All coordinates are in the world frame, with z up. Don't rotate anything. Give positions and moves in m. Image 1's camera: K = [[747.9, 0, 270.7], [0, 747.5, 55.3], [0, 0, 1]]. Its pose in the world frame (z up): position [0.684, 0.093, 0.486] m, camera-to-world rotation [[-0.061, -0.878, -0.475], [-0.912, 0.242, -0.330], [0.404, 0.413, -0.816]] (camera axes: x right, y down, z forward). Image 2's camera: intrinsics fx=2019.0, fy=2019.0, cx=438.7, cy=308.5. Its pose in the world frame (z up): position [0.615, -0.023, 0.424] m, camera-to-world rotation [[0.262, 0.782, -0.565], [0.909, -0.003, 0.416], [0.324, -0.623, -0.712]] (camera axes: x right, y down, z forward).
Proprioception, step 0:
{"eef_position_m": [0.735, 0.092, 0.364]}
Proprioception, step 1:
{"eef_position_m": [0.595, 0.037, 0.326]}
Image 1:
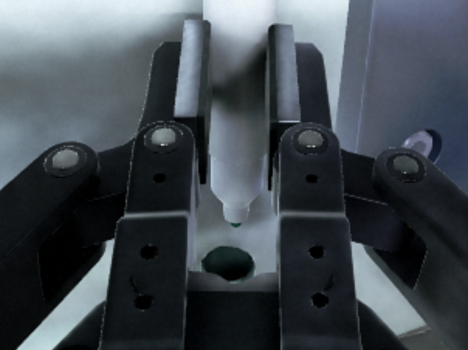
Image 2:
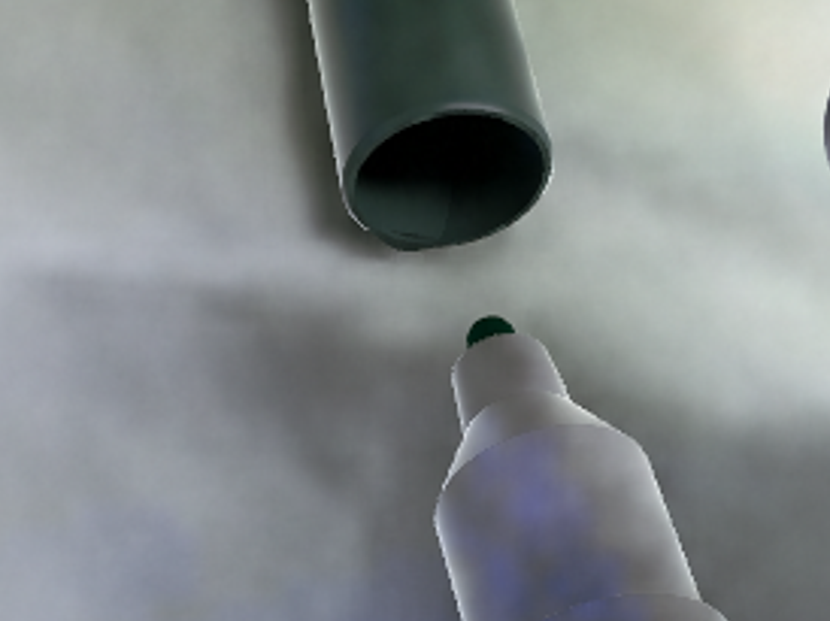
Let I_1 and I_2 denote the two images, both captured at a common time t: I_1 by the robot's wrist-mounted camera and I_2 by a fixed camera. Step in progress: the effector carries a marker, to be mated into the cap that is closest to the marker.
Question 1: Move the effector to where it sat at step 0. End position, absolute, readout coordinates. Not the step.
[0.735, 0.092, 0.364]

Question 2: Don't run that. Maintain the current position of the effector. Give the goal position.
[0.595, 0.037, 0.326]
